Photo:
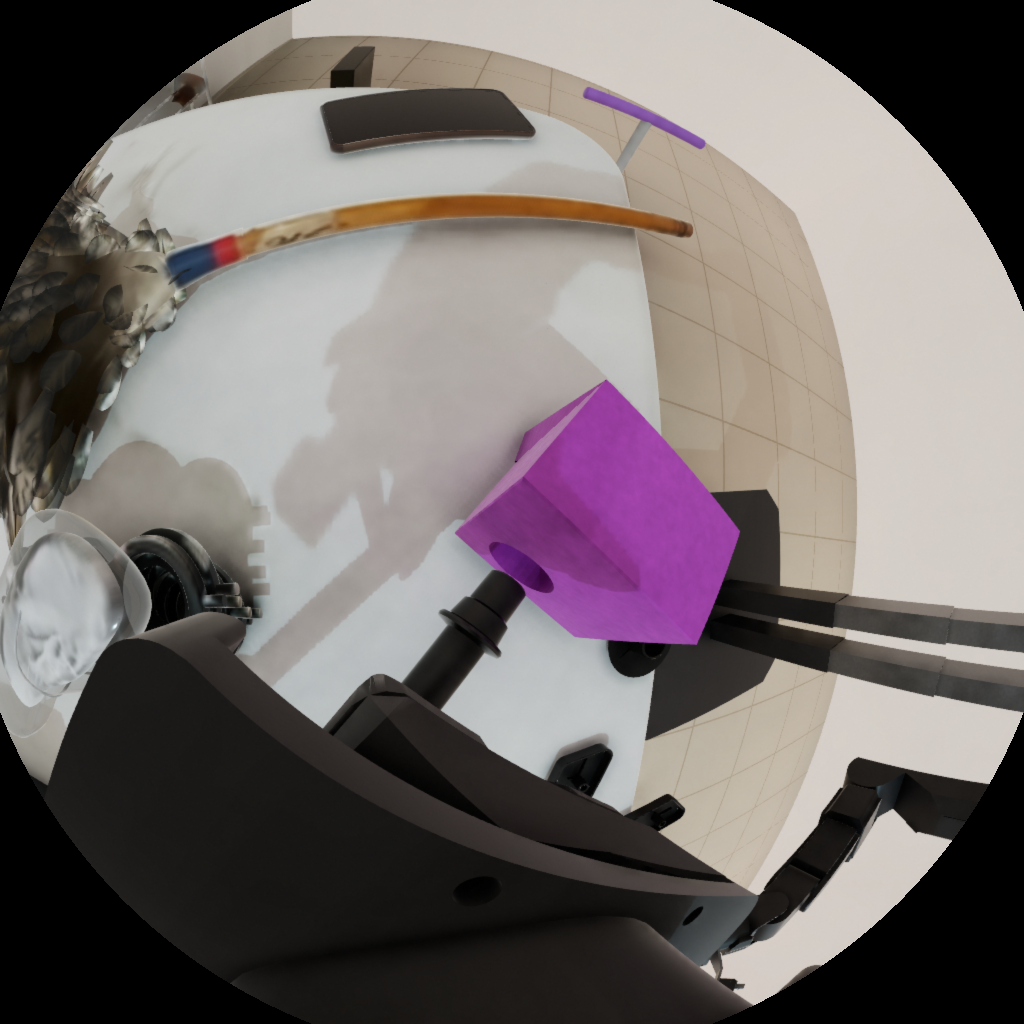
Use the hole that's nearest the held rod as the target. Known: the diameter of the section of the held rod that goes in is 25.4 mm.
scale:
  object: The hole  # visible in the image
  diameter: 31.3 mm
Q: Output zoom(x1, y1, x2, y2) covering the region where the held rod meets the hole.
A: zoom(410, 400, 680, 670)
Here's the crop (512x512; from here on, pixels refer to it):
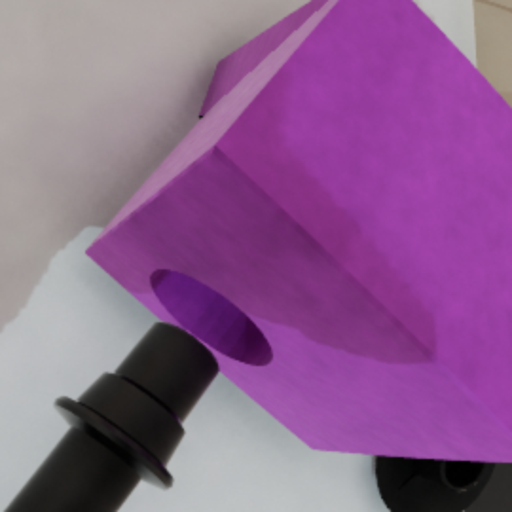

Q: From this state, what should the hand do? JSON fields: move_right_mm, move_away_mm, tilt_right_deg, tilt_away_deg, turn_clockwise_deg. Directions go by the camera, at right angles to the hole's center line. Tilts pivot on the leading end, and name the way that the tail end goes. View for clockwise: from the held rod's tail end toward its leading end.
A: {"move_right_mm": 0.5, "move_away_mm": 17.0, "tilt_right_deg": 0, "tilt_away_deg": 0, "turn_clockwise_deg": 0}

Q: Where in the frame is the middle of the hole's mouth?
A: (209, 319)

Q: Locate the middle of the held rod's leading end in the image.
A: (187, 345)

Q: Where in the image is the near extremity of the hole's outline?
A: (226, 298)

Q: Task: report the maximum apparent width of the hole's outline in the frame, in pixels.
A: 148 px

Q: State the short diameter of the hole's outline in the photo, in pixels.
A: 49 px

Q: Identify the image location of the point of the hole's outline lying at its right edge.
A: (269, 363)

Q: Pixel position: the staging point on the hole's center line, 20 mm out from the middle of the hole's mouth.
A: (153, 393)

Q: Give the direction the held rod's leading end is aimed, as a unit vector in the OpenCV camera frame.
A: [0.57, -0.70, 0.42]

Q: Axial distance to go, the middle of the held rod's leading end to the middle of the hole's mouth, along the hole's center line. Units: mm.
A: 12.5 mm

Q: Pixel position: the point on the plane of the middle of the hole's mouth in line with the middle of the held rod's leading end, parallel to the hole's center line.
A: (225, 294)

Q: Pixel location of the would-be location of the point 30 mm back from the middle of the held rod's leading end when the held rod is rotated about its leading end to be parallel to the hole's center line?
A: (86, 476)

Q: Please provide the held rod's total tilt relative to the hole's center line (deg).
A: 0.3°
